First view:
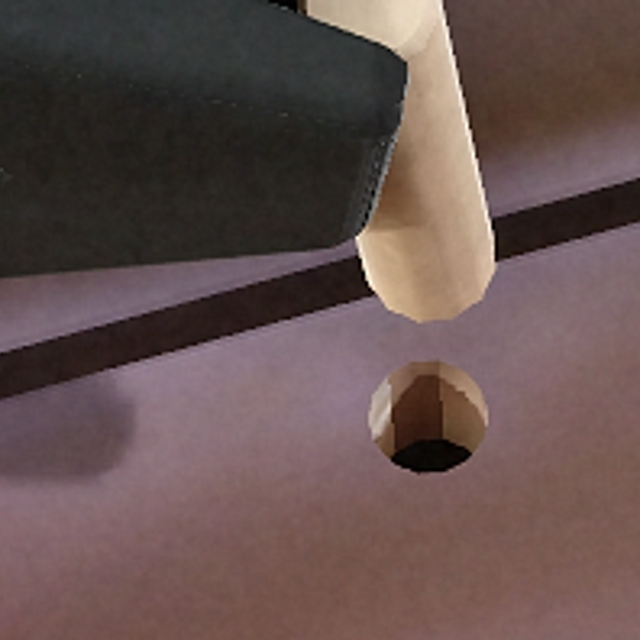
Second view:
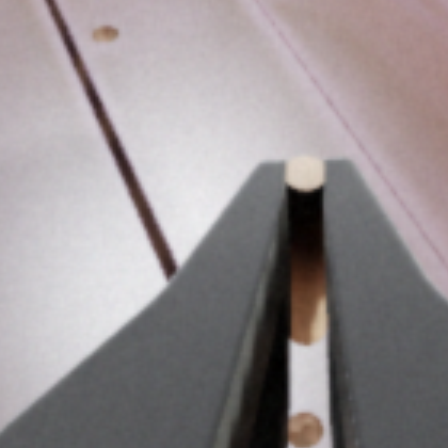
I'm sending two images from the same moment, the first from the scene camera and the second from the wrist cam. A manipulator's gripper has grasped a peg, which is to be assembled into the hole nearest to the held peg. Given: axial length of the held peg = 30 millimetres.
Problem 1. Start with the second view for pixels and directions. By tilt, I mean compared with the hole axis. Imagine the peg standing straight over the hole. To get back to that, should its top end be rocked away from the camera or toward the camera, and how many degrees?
Away from the camera, 4 degrees.
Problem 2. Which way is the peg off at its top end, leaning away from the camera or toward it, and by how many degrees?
Toward the camera, 4°
